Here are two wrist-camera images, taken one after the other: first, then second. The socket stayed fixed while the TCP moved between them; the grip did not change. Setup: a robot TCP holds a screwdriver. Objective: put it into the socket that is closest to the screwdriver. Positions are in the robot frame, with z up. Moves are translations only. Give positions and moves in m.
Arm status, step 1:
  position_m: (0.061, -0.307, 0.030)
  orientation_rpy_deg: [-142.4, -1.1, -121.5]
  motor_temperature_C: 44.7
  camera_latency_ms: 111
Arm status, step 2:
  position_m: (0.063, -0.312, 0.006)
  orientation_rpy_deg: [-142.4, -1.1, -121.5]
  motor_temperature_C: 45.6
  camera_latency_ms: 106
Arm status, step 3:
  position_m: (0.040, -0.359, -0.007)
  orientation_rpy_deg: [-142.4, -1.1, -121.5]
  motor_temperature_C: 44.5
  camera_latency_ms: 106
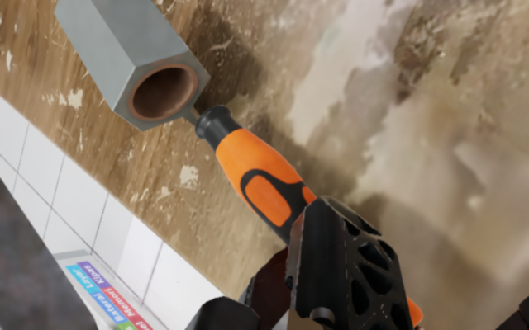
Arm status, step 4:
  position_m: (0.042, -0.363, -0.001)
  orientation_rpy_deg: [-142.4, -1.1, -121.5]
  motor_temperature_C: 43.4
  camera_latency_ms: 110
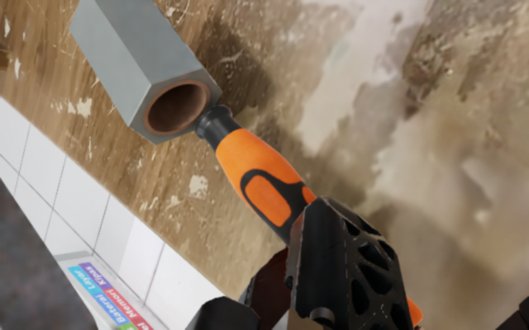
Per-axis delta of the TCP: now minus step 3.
(0.002, -0.004, 0.006)
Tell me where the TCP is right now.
(0.042, -0.363, -0.001)
